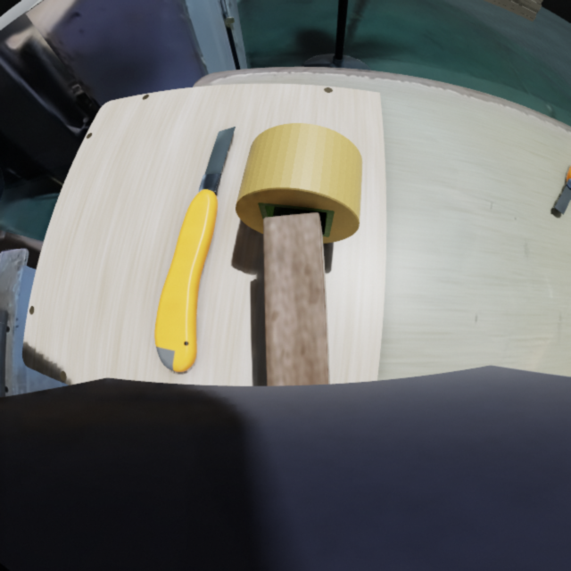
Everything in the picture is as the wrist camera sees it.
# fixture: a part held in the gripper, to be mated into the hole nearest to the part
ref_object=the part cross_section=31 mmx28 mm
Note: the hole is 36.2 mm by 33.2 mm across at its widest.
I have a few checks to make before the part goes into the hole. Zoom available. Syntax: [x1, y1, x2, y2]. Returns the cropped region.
[150, 110, 470, 430]
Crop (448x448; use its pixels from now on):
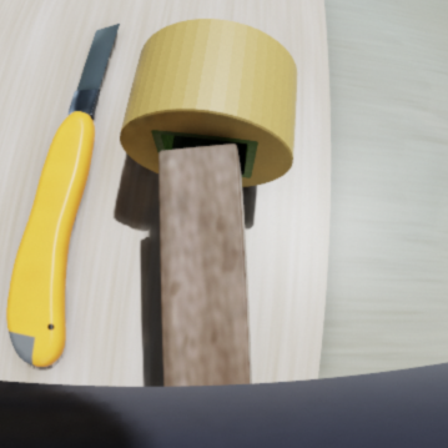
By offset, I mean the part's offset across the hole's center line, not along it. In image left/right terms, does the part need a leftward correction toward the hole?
No
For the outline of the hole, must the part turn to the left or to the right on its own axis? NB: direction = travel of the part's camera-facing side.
right
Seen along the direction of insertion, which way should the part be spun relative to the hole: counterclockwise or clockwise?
It should be spun clockwise.
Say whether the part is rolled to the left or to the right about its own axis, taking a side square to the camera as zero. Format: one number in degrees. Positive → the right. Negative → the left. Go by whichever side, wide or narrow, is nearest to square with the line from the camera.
-7
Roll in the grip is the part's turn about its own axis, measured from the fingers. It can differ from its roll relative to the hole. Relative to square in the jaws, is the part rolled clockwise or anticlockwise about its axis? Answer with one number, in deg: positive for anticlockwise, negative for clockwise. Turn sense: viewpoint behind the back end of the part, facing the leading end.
7
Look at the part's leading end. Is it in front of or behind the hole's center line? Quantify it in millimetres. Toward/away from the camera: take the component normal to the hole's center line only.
in front, 8.1 mm
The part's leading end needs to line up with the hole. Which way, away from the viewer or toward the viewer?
away
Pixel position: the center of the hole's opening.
[205, 155]
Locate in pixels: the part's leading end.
[202, 159]
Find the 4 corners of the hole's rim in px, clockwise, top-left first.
[160, 134], [248, 144], [243, 174], [169, 166]
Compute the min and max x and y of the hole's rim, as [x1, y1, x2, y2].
[160, 134, 248, 174]
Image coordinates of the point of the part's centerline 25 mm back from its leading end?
[204, 217]
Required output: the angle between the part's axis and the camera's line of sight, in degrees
67°
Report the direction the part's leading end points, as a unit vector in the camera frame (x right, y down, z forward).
[-0.03, -0.98, 0.19]
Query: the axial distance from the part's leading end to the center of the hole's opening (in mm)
5.7 mm
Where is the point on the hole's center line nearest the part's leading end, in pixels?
[203, 167]
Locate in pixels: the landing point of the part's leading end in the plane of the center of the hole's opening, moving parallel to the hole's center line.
[203, 147]
